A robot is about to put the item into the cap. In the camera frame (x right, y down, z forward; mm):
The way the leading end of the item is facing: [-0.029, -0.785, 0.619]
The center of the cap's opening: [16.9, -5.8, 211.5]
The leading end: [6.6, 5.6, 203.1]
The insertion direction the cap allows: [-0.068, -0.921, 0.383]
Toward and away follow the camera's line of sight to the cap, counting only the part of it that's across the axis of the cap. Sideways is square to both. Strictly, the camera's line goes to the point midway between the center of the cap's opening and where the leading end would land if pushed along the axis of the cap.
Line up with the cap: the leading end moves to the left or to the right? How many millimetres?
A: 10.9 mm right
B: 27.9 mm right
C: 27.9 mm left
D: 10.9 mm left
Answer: A

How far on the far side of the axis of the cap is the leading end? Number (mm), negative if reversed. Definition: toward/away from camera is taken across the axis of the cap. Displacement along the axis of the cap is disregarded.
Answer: -4.3

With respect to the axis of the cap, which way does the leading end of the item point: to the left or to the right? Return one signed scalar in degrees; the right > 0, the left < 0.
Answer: 1

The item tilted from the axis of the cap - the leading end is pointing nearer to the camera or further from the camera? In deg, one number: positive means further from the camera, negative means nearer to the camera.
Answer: 16
